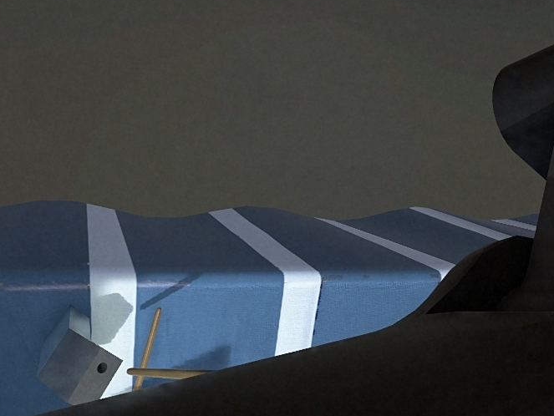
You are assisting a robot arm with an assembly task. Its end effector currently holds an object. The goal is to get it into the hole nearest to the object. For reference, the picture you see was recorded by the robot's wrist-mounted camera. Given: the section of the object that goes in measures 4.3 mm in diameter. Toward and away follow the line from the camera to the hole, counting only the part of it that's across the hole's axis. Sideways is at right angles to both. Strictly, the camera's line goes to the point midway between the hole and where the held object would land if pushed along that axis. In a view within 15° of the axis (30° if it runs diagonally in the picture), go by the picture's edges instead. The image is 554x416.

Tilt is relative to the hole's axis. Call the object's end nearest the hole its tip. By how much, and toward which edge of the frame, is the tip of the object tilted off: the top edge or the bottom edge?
15° toward the bottom edge

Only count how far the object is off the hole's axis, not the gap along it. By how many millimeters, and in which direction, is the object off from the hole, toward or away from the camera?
8 mm away from the camera

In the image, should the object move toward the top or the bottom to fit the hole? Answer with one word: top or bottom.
bottom

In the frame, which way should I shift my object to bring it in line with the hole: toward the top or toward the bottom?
bottom
